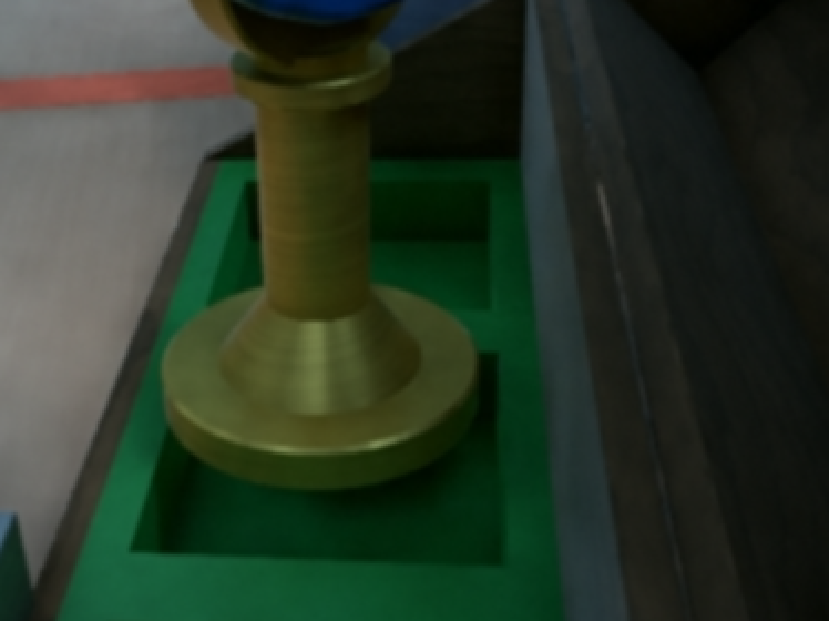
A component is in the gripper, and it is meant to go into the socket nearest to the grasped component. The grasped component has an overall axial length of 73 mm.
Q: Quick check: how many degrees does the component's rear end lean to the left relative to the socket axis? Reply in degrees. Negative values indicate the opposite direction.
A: -1
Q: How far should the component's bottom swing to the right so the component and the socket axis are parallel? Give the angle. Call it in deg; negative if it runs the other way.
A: 1
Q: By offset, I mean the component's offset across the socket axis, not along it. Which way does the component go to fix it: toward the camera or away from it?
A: Toward the camera, 5.4 mm.
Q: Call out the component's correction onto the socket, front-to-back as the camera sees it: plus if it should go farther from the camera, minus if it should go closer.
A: -5.4 mm
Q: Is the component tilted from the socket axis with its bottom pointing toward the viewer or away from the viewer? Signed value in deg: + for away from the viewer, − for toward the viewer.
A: -1
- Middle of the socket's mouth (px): (330, 443)
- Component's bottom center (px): (320, 394)
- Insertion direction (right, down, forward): [0.06, 0.86, 0.51]
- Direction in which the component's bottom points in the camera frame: [0.04, 0.87, 0.50]
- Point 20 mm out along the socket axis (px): (324, 307)
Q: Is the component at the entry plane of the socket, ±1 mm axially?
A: No
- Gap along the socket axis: 3.7 mm
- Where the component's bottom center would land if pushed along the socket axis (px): (322, 418)
